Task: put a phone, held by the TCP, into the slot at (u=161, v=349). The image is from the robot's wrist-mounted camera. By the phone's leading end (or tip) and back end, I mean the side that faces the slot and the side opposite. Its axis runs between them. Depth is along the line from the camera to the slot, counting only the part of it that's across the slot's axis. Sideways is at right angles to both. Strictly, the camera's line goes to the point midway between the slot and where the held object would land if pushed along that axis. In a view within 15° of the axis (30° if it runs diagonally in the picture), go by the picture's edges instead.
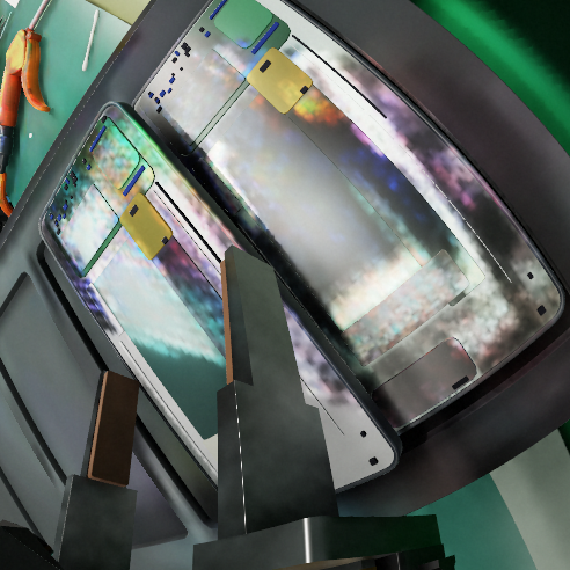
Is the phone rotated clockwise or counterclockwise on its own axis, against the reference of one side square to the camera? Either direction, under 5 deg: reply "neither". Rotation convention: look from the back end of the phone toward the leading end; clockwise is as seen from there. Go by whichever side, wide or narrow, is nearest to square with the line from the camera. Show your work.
Across its leading end, its midline runs from [79, 166] to [321, 490]
Square to the camera, that would run from [94, 144] to [293, 498]
So it's rolled about 10° counterclockwise
=> counterclockwise
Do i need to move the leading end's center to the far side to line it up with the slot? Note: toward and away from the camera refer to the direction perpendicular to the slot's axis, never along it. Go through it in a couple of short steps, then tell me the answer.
Leading end at [193, 321], slot at [161, 349]
Gap along the axis ≈ 9.3 mm
Pushed straight in, it lands at [205, 316]
Its miss has a component of 53.9 px to the near side
Scale that way ≈ 1.91 px/mm
Offset = 53.9 / 1.91 = 28.2 mm
=> yes
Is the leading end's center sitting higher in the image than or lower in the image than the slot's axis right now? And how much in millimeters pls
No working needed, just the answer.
5.4 mm higher
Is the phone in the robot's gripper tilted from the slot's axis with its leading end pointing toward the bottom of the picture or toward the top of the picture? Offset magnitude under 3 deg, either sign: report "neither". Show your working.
Leading end at [193, 321]
10 mm back along its center line: [177, 330]
If it were straight, that would be at [177, 327]
The difference has a component of 2.0 px toward the bottom of the picture
At about 2.77 px/mm, that's 2.0 / 2.77 = 0.7 mm
Its back end leans asin(0.7 / 10) = 4° that way, so its leading end points toward the top of the picture
=> up
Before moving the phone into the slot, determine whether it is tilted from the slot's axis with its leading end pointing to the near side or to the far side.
near side
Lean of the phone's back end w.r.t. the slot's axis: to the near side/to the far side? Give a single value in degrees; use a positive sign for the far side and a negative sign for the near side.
4
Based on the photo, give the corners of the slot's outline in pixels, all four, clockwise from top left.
[110, 139], [357, 476], [209, 531], [33, 253]
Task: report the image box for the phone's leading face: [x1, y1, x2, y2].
[46, 94, 411, 513]
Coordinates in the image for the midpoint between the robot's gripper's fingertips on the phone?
[172, 333]
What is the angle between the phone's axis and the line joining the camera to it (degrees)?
40
